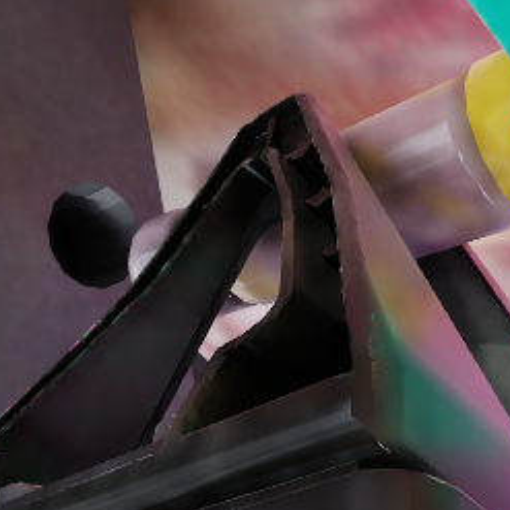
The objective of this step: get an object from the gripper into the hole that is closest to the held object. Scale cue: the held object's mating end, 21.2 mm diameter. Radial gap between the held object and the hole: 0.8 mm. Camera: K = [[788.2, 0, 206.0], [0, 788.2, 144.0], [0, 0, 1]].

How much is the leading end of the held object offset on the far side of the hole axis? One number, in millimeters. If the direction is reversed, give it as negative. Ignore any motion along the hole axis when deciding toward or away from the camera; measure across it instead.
-5.5

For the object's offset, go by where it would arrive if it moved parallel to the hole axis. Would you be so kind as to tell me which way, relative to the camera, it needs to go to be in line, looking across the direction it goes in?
Away from the camera

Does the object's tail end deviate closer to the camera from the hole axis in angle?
No

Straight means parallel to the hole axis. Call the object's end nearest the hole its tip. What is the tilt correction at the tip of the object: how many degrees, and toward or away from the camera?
3° away from the camera

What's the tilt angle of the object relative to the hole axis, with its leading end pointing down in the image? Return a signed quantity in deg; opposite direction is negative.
3

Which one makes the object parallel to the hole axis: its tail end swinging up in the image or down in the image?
Down
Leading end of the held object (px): (170, 274)
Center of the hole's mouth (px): (95, 234)
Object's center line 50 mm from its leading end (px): (398, 185)
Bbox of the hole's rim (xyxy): [47, 182, 139, 288]
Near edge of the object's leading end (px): (128, 290)
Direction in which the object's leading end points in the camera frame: [-0.66, 0.35, 0.66]
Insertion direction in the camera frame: [-0.64, 0.30, 0.71]
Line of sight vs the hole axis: 35°
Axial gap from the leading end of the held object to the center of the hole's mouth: 25.9 mm
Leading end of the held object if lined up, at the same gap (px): (171, 204)
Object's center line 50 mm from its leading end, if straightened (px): (396, 206)
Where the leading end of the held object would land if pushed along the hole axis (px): (92, 297)
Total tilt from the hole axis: 4°
